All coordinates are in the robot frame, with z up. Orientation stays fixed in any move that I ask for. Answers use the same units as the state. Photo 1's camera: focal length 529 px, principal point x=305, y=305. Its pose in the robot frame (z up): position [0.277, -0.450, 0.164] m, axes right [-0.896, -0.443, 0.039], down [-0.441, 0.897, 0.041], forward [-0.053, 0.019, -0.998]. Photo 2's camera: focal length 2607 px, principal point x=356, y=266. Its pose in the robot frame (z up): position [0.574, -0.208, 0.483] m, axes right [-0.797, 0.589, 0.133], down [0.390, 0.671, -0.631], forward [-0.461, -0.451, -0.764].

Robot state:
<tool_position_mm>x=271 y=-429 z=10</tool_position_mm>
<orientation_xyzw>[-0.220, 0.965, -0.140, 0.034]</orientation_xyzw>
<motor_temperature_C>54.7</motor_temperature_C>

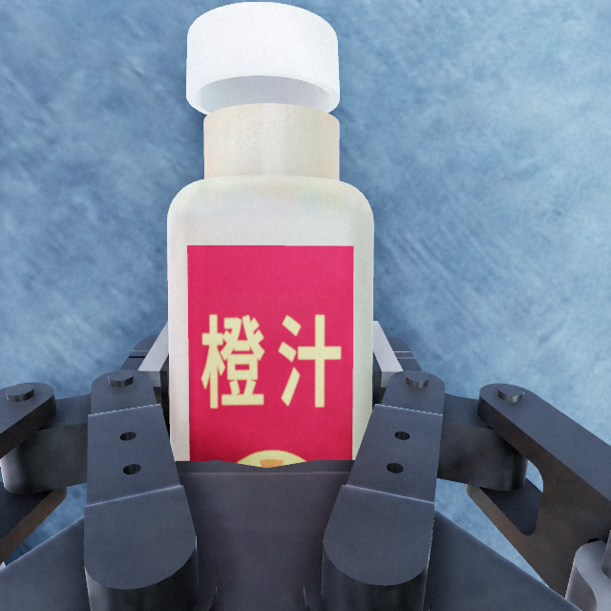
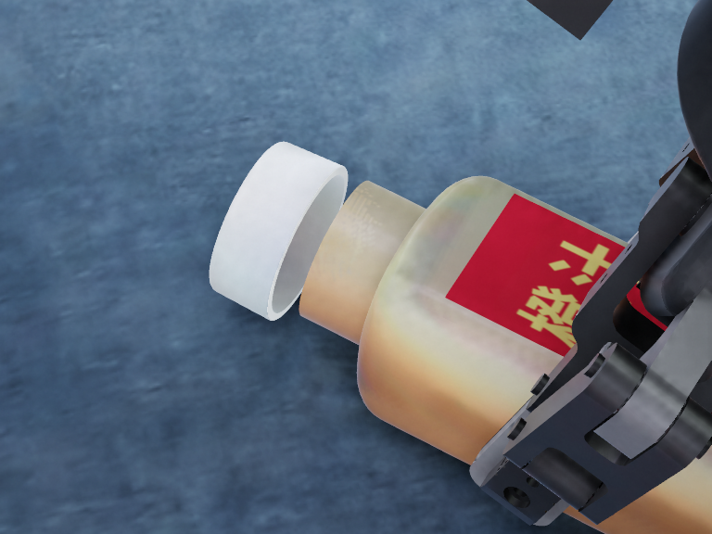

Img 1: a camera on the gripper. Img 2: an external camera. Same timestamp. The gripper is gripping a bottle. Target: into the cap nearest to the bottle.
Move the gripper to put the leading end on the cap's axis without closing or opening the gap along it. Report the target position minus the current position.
x=2 y=1 z=0
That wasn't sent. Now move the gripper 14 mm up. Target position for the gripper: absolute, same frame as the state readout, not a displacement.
x=271 y=-429 z=24
